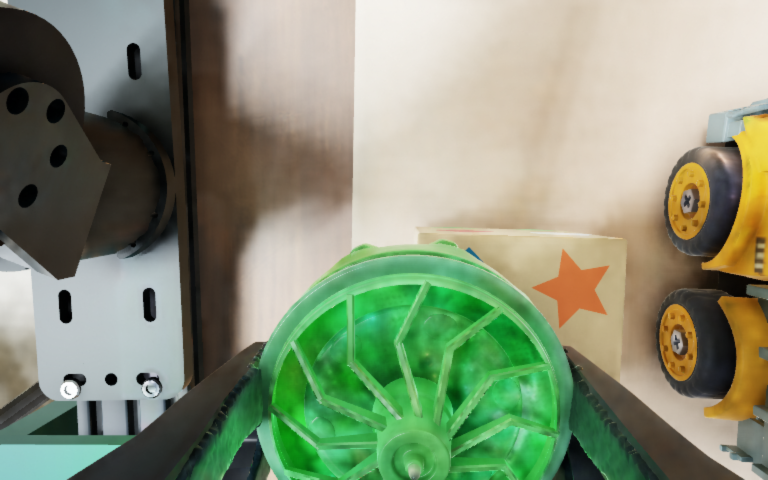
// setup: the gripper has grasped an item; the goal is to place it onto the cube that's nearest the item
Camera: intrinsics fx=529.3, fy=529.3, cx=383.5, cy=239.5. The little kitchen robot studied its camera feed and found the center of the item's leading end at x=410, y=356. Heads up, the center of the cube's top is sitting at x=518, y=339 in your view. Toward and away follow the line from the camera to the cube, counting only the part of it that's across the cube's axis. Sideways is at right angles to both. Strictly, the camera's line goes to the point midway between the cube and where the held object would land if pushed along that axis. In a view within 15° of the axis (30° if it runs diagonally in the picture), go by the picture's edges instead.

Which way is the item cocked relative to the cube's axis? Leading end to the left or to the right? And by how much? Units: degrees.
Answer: Right, 3°

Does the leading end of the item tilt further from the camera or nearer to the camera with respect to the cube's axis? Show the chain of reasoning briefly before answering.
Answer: If it were straight, the item would be seen about 16° from end-on
It's seen about 24° from end-on
Its tail end leans 24 - 16 = 8° further from the camera, so its leading end points nearer to the camera
So: Nearer

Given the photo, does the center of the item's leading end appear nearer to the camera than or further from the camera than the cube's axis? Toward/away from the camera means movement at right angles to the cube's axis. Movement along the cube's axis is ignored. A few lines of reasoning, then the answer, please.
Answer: Leading end at x=410, y=356, cube at x=518, y=339
Gap along the axis ≈ 21.3 mm
Pushed straight on, it lands at x=409, y=331
Its miss has a component of 52.3 px nearer to the camera
Scale that way ≈ 4.17 px/mm
Offset = 52.3 / 4.17 = 12.5 mm
So: Nearer
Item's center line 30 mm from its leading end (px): x=413, y=444
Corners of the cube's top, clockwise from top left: x=416, y=232, x=630, y=238, x=619, y=446, x=410, y=437
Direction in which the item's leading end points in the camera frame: [0.04, -0.21, 0.98]
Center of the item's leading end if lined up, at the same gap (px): x=541, y=366
